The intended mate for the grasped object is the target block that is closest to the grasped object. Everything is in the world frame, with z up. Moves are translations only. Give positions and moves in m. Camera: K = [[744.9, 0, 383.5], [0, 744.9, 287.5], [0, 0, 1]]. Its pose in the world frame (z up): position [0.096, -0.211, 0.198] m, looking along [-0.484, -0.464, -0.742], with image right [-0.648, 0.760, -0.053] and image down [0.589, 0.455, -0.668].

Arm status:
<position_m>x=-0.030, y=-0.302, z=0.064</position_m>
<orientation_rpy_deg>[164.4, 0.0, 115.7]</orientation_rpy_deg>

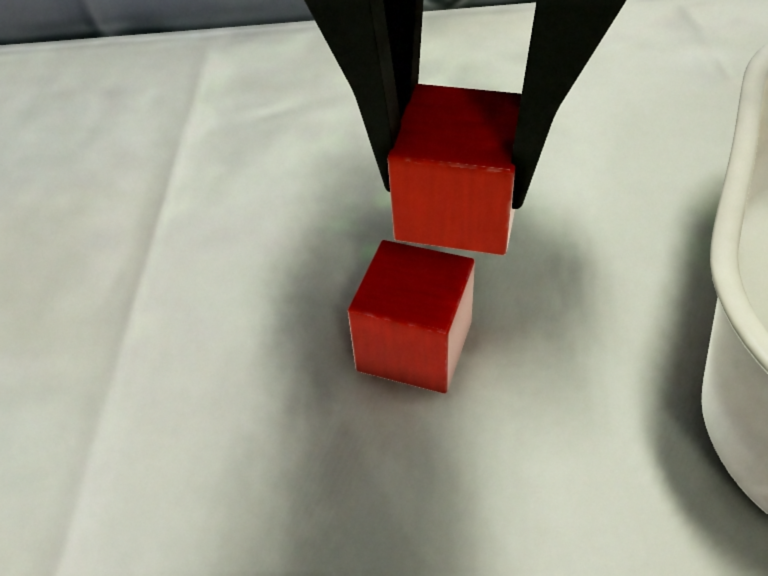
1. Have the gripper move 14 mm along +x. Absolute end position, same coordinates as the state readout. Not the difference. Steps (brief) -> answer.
Now at x=-0.030, y=-0.302, z=0.064
Move by x=0.014, y=0.000, z=0.000
x: -0.030 + 0.014 = -0.016
y: -0.302 + 0.000 = -0.302
z: 0.064 + 0.000 = 0.064
Answer: x=-0.016, y=-0.302, z=0.064

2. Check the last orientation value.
[164.4, 0.0, 115.7]
